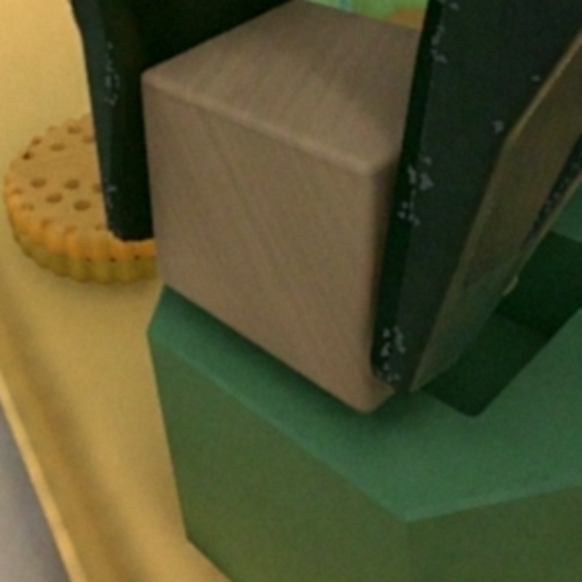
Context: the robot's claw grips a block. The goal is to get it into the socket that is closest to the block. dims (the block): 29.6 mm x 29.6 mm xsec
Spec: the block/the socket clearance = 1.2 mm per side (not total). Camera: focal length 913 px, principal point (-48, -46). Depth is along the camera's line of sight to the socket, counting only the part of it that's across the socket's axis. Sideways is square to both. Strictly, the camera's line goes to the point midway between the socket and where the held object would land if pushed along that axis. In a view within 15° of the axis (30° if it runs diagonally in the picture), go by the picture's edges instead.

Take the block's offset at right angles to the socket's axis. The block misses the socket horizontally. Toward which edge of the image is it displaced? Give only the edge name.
left

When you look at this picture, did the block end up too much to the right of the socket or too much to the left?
left

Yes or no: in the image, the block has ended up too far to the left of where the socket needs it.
Yes

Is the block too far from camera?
No

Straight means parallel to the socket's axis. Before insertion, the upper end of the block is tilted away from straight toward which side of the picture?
Right

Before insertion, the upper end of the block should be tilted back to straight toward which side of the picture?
Left

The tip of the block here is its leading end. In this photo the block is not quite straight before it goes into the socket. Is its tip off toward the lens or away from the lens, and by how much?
Toward the lens, 3.2°
